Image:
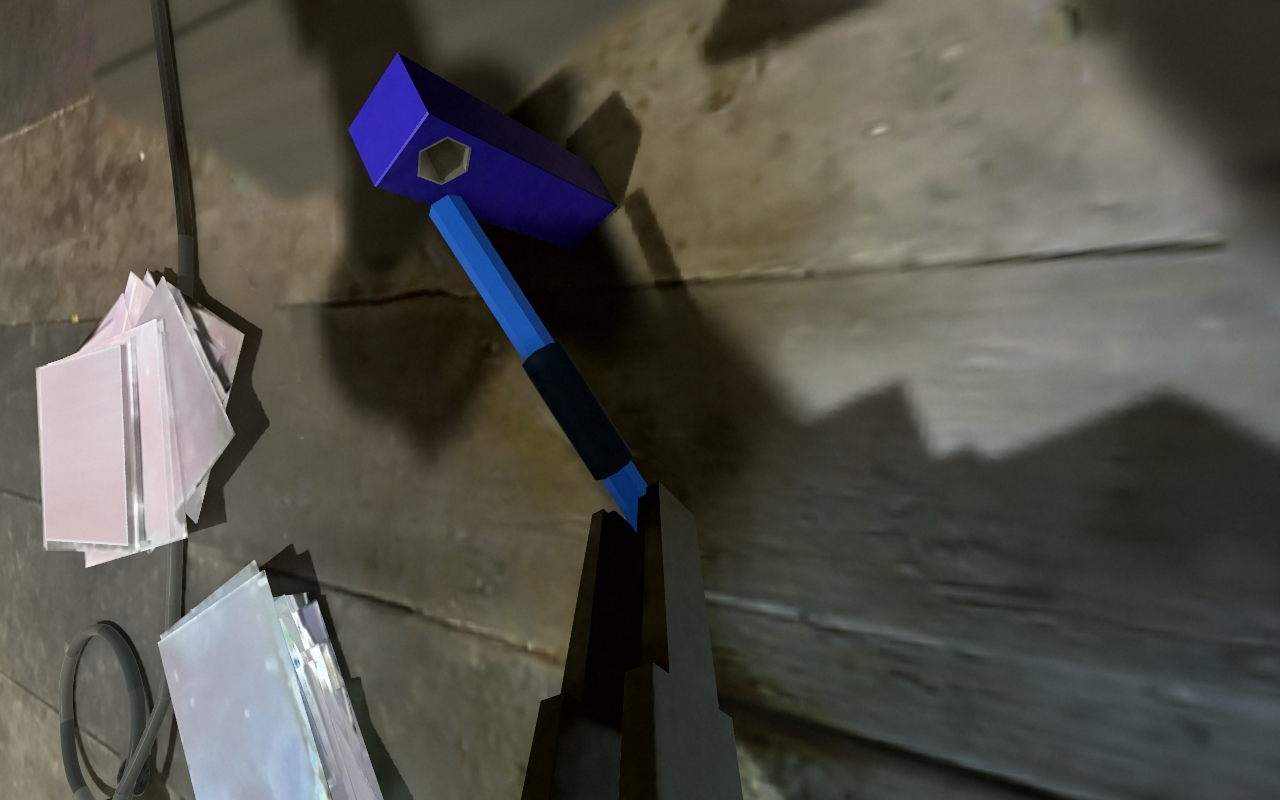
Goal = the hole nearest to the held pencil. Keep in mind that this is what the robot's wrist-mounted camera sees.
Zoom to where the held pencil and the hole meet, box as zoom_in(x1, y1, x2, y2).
zoom_in(330, 90, 560, 320)
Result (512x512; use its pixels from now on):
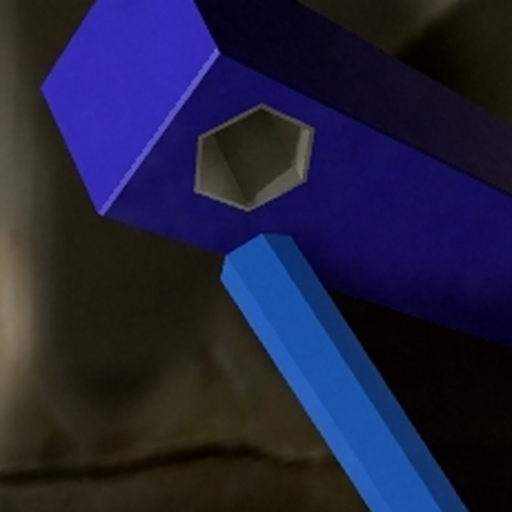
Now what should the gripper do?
Swing the held pencil's back end 6° left and 15° toward the camera, pivoting on its leading end. Move the held pencil 4.9 mm right. Then push it straight in.
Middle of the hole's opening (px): (254, 160)
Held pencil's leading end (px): (255, 257)
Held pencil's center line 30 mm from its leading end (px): (399, 479)
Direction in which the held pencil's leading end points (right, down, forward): [-0.54, -0.84, -0.04]
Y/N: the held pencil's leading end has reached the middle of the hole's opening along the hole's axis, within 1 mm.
No
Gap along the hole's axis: 13.9 mm
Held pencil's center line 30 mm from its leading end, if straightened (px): (360, 470)
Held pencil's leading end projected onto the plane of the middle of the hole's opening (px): (210, 165)
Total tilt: 16°
